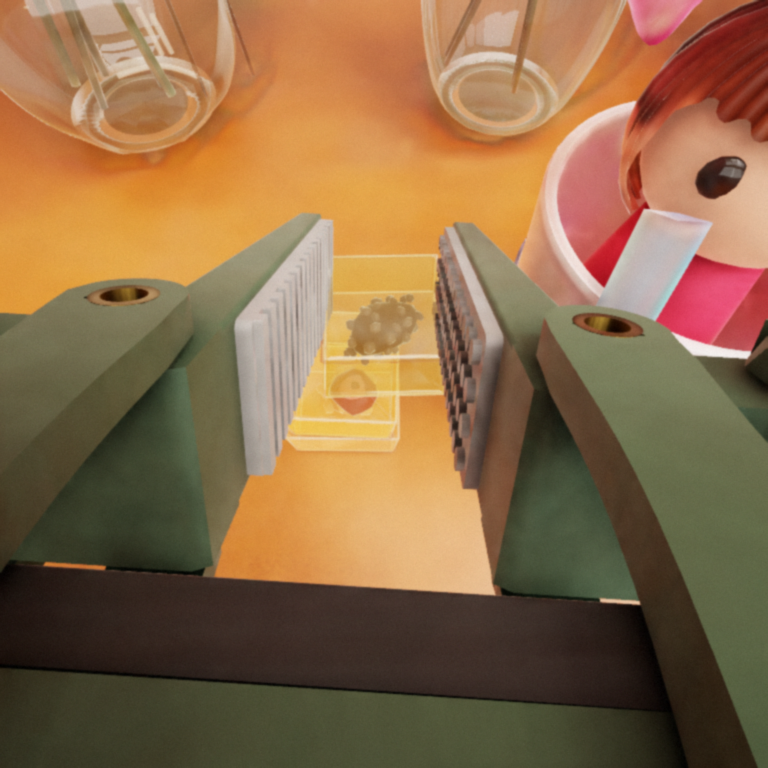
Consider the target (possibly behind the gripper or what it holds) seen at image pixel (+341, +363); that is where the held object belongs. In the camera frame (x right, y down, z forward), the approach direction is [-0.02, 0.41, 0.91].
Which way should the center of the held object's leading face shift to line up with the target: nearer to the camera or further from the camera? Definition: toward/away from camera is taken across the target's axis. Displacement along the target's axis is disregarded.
nearer
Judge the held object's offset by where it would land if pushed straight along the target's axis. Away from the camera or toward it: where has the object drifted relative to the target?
Away from it
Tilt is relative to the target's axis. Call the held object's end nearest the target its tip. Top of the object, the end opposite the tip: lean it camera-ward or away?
Camera-ward
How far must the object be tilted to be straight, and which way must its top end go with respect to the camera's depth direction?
4 degrees, top end toward the camera
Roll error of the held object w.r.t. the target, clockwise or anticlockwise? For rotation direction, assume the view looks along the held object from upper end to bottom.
anticlockwise
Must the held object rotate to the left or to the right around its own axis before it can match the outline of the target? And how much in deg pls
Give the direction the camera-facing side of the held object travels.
4° left
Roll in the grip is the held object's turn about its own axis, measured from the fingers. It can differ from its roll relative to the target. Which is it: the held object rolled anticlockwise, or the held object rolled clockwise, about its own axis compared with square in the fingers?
anticlockwise
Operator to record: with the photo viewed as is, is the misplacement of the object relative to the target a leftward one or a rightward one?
Rightward
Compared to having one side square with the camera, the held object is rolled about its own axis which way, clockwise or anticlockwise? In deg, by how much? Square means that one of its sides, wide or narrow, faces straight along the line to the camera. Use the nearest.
4° anticlockwise
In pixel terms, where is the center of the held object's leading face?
[382, 341]
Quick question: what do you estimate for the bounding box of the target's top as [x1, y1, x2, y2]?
[276, 308, 401, 424]
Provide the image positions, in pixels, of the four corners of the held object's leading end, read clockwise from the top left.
[324, 293], [435, 291], [446, 395], [323, 399]
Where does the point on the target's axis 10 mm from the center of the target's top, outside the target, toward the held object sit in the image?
[339, 344]
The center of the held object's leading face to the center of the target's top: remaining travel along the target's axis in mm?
4.6 mm
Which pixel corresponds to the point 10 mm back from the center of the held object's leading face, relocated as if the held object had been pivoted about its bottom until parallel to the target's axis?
[383, 320]
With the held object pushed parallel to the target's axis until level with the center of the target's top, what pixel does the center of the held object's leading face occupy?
[382, 350]
